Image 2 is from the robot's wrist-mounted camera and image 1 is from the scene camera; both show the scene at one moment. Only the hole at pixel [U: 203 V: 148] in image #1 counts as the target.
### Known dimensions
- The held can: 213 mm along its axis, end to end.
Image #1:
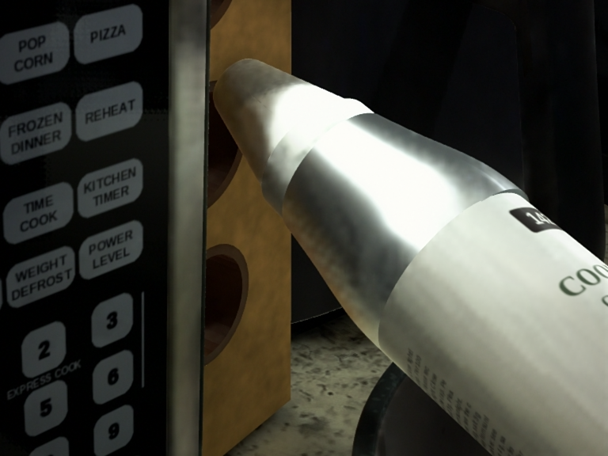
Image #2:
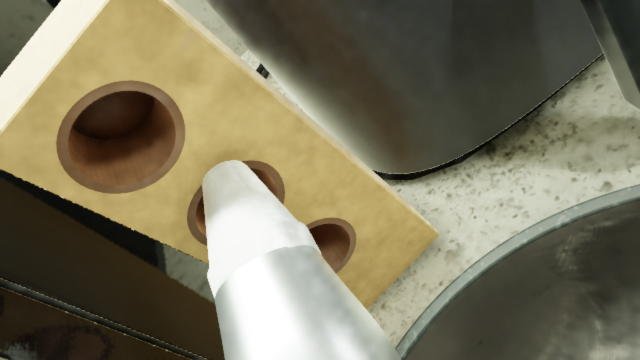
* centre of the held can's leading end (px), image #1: (233, 80)
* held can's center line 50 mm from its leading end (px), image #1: (346, 179)
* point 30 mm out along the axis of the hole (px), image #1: (286, 175)
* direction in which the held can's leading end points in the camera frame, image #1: [-0.64, -0.59, 0.49]
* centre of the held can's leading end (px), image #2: (223, 172)
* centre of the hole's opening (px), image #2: (237, 206)
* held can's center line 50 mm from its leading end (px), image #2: (274, 286)
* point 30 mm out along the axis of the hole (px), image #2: (264, 251)
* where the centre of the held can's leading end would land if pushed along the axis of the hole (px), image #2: (220, 167)
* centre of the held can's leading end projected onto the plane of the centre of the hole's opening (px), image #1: (222, 77)

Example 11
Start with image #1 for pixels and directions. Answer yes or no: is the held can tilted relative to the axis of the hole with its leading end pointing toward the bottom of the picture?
no

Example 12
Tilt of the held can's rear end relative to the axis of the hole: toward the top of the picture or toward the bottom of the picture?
down

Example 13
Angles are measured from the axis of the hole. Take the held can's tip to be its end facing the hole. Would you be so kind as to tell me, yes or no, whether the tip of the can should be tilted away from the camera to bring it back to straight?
No

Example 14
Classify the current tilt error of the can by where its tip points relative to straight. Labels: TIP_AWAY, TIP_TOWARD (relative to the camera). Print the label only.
TIP_AWAY
